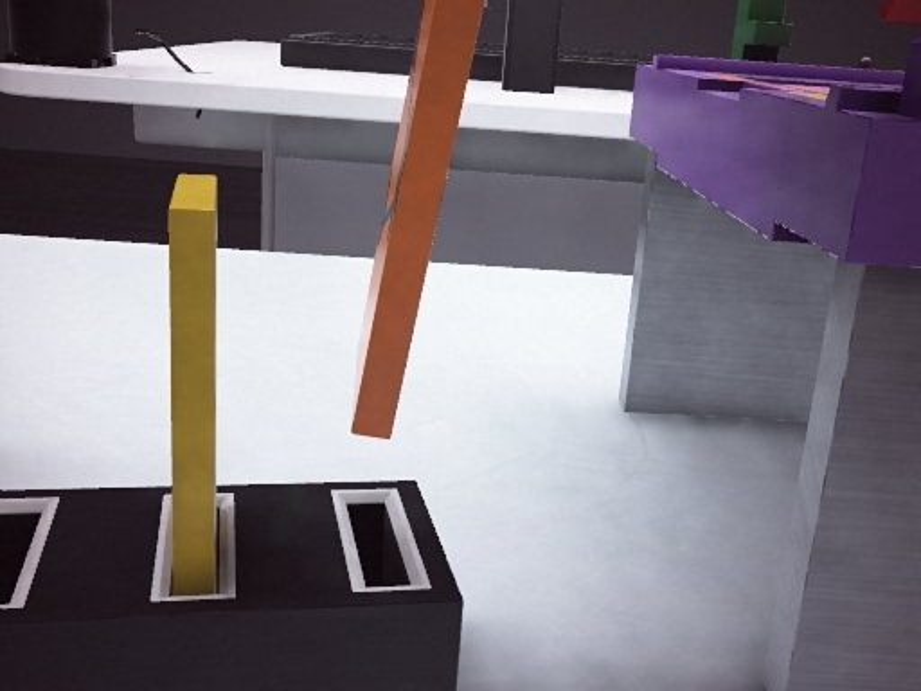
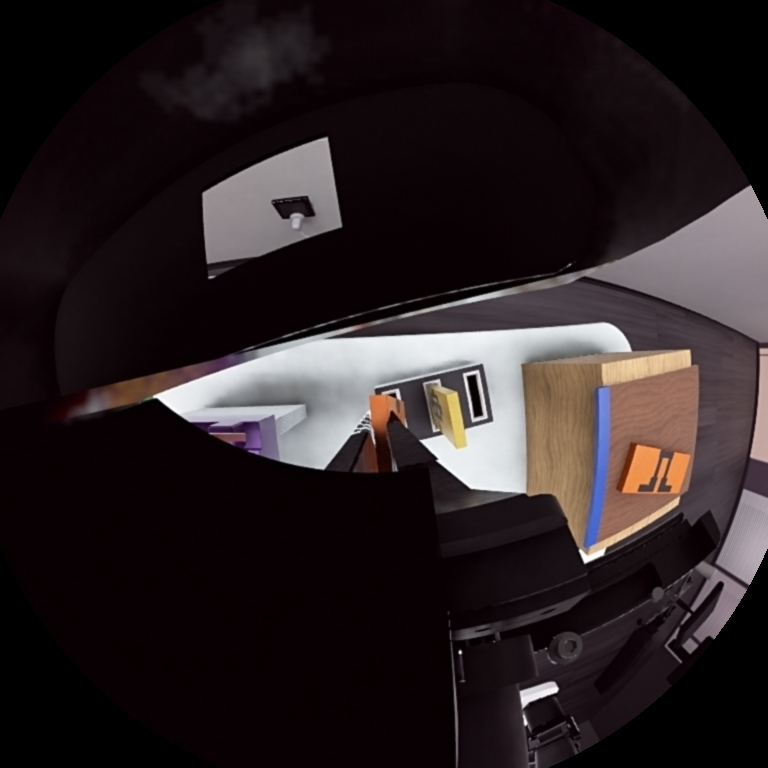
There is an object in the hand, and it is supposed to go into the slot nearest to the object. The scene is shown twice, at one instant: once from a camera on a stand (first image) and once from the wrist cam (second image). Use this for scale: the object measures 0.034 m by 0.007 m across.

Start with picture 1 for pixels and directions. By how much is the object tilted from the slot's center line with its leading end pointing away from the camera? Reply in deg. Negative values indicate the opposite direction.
+9
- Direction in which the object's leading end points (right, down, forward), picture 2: [0.14, 0.09, 0.99]
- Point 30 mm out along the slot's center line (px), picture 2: (397, 422)
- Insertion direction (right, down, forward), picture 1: [-0.07, 0.95, 0.29]
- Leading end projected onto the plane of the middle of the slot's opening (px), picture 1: (366, 529)
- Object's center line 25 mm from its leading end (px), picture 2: (397, 427)
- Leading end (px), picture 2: (400, 425)
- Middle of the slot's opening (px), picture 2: (395, 415)
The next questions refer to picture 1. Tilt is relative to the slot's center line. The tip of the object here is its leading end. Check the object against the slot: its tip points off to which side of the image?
Left
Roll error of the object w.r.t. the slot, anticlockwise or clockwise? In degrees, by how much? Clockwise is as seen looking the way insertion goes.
7° clockwise
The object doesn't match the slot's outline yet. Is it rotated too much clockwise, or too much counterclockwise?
It's rotated too much clockwise.
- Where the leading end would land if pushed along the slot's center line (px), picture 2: (398, 418)
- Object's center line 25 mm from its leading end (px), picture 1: (397, 269)
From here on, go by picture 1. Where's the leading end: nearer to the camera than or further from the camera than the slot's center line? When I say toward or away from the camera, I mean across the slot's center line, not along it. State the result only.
Further
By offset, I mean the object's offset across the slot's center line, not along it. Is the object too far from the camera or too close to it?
Too far from the camera, by 2 mm.
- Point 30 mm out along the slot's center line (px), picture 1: (384, 389)
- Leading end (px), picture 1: (372, 390)
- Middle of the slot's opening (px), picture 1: (377, 535)
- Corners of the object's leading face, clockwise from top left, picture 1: (357, 346), (391, 352), (390, 441), (350, 435)
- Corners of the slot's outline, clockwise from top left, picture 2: (384, 394), (397, 391), (406, 436), (394, 439)
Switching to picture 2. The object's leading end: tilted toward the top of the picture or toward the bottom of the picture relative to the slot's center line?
Down
